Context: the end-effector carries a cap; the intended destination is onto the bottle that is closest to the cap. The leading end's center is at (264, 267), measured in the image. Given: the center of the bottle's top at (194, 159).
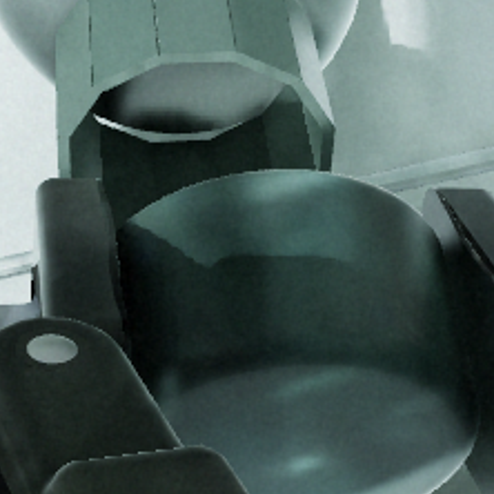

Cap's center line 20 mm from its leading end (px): (290, 427)
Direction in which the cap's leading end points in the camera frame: [0.00, -0.68, 0.74]
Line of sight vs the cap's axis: 53 degrees
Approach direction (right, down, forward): [0.01, -0.61, 0.79]
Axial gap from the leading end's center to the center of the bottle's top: 15.6 mm
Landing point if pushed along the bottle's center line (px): (247, 170)
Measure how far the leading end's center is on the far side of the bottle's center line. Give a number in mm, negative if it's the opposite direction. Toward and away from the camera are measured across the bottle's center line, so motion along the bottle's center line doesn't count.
2.9
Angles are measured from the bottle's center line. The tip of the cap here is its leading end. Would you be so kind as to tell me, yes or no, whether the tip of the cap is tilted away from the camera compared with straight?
No
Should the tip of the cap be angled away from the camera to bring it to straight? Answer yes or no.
yes
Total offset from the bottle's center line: 6.6 mm
